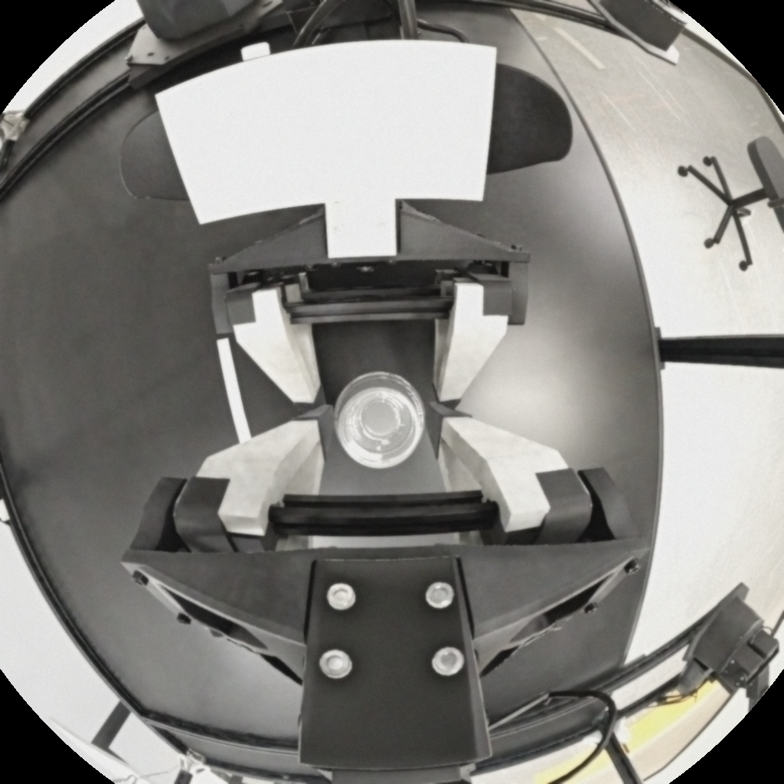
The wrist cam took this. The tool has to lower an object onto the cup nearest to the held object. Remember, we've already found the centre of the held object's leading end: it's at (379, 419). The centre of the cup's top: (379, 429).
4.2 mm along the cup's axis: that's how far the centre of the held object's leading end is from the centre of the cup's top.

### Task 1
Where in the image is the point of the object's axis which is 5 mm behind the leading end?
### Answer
(379, 420)
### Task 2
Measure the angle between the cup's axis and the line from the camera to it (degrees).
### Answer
12°
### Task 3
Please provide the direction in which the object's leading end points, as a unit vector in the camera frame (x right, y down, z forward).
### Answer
[-0.04, -0.05, 1.00]
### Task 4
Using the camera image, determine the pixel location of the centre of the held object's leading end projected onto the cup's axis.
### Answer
(379, 430)
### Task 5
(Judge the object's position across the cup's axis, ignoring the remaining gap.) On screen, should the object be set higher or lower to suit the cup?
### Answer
lower
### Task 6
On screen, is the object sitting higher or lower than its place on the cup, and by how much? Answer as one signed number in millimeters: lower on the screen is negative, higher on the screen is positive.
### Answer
+5.9 mm
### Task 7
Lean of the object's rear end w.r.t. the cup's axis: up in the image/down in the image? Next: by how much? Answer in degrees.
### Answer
up, 3°
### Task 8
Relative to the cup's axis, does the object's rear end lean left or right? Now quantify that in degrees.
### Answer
right, 1°
